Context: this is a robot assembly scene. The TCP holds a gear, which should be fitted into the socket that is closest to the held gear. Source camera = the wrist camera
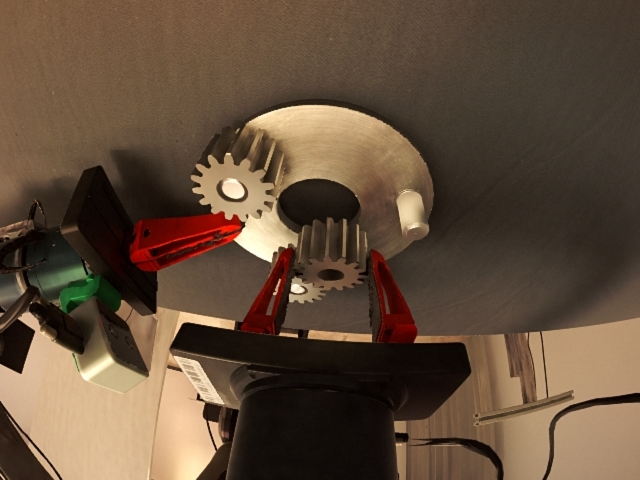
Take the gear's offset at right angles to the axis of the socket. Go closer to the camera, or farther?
Closer.
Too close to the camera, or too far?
Too far.
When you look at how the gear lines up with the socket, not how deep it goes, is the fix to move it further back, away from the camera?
No
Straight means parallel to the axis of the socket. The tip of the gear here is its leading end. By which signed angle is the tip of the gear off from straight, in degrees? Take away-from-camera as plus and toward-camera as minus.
-4°
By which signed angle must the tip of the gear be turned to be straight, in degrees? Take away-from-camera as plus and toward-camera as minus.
+4°
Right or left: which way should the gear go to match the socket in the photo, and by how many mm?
Left, 9.6 mm
